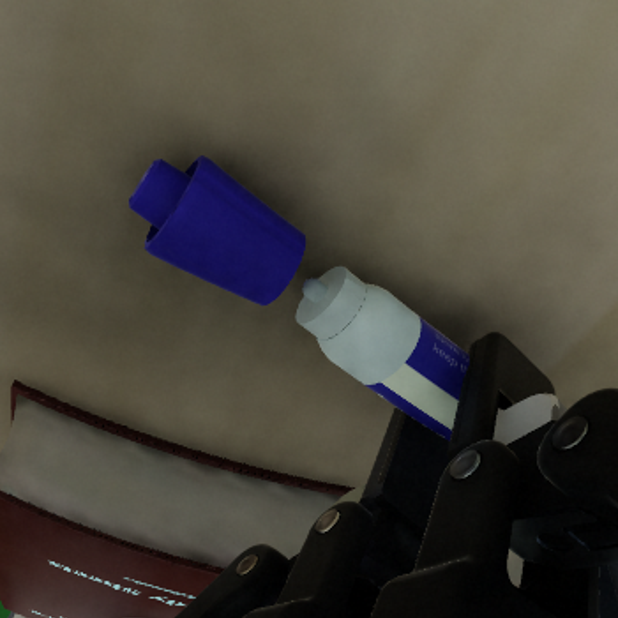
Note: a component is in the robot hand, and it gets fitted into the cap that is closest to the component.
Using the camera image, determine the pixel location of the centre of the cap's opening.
(280, 268)

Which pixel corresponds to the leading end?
(305, 282)

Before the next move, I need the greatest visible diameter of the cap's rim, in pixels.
76

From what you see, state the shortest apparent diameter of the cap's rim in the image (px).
26

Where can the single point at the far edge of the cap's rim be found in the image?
(270, 262)

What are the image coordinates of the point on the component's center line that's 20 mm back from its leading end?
(383, 343)

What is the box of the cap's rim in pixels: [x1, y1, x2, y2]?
[259, 235, 303, 302]

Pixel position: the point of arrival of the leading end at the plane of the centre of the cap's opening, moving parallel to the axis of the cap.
(280, 268)

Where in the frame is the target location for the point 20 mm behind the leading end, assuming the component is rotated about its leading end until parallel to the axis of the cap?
(390, 327)

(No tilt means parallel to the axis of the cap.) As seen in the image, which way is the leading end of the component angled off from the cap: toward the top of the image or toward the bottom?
top

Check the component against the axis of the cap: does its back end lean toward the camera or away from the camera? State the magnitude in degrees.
3° toward

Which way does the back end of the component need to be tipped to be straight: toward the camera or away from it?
The back end needs to be tipped away from the camera.

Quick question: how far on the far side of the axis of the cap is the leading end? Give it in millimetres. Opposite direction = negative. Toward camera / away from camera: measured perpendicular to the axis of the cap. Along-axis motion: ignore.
0.2
